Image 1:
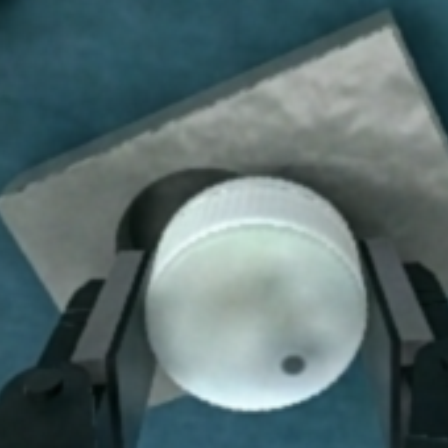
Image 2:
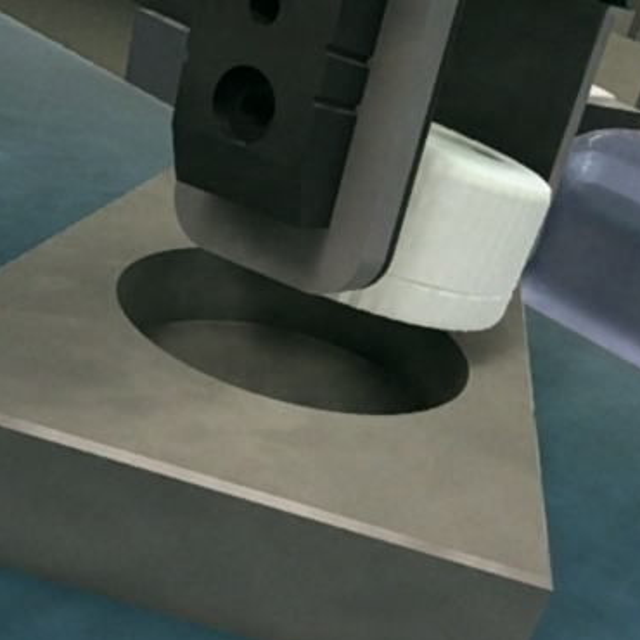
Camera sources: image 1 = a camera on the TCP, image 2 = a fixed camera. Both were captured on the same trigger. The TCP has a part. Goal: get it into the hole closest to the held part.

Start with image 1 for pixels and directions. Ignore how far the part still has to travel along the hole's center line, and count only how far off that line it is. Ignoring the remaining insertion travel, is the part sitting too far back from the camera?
No.
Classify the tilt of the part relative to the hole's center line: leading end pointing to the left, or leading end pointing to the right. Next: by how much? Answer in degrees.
Left, 6°
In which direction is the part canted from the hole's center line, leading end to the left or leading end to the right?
Left
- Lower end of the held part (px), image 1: [257, 266]
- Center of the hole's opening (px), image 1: [211, 257]
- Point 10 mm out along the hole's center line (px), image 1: [202, 284]
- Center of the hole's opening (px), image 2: [302, 321]
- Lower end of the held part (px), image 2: [350, 258]
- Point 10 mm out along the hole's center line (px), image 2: [323, 242]
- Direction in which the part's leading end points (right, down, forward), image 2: [-0.37, 0.86, 0.35]
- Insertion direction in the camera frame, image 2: [-0.31, 0.85, 0.44]
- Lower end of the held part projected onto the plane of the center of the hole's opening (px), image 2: [338, 299]
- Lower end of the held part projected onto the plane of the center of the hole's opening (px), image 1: [260, 250]
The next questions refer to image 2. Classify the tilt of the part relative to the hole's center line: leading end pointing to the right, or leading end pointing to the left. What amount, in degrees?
Left, 4°
